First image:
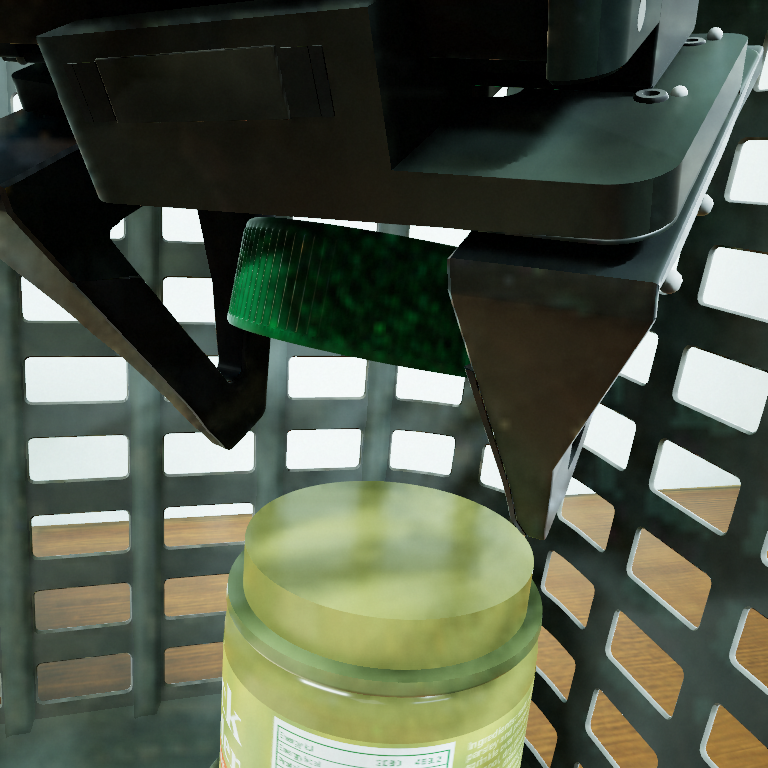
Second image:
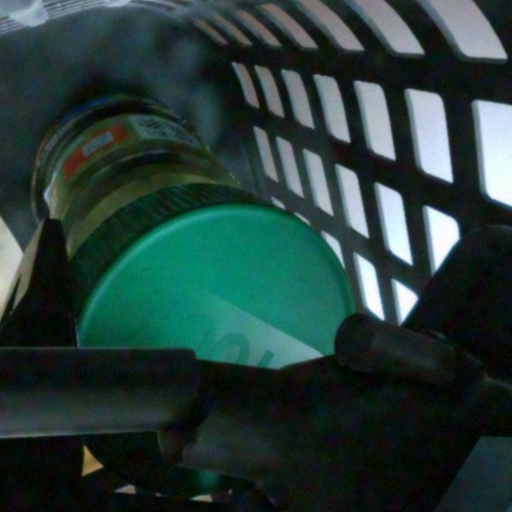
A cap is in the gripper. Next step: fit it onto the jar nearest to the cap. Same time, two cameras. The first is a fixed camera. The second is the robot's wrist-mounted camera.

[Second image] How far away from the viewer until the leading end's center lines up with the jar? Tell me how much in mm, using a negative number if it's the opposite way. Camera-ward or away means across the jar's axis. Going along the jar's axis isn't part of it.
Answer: 5.0

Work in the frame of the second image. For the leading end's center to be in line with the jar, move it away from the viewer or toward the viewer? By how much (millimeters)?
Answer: 5.0 mm away

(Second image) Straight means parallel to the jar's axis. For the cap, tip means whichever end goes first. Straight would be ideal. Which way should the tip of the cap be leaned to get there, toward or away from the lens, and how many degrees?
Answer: Toward the lens, 6°

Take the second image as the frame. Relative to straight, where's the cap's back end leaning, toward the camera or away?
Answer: It's leaning toward the camera.

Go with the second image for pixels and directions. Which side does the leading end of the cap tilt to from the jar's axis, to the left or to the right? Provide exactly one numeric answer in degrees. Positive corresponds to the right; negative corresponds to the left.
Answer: -9

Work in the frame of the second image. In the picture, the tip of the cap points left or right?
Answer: left
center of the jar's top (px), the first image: [389, 536]
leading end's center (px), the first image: [395, 350]
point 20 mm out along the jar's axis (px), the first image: [397, 446]
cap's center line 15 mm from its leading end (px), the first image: [409, 276]
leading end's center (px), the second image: [192, 322]
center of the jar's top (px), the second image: [168, 268]
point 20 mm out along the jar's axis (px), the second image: [182, 301]
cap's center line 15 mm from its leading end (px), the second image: [215, 347]
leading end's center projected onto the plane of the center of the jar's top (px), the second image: [163, 254]
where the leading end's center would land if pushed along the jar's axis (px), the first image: [382, 525]
